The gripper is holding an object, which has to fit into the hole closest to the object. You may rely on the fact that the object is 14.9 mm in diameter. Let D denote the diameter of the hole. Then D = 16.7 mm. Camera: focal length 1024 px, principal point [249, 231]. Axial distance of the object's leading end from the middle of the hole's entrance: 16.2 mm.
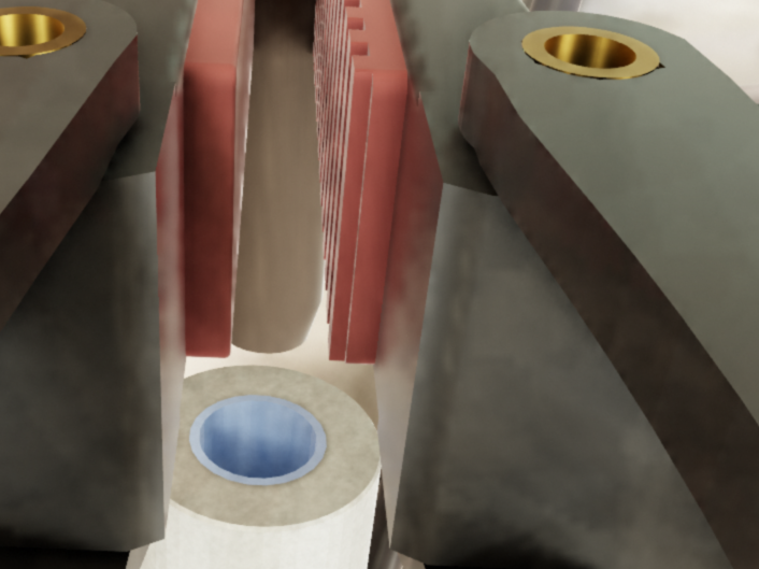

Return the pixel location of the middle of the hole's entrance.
[257, 437]
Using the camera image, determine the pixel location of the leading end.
[264, 335]
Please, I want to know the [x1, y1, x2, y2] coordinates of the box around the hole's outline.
[198, 400, 316, 478]
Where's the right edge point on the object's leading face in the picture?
[309, 338]
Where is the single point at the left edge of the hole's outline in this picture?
[199, 433]
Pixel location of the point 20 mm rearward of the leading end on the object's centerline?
[272, 202]
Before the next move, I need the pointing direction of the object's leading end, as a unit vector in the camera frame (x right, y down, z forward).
[-0.04, 0.90, 0.44]
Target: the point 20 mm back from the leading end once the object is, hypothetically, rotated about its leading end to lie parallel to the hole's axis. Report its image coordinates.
[272, 205]
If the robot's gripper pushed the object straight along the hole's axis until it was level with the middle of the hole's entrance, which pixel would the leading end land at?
[258, 428]
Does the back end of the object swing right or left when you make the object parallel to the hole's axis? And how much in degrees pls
0°
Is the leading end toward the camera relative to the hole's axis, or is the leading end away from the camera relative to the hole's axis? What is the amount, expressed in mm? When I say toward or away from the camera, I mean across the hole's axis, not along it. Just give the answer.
2.0 mm away
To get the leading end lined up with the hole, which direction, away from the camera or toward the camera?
Toward
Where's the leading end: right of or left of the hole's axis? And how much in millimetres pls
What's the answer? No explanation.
0.0 mm
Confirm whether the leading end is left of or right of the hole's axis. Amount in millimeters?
0.0 mm
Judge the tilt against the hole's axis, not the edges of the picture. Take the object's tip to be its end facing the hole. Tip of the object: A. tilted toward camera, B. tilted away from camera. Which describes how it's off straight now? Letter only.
A
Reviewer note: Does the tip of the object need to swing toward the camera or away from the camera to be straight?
The tip needs to swing 2° away from the camera.
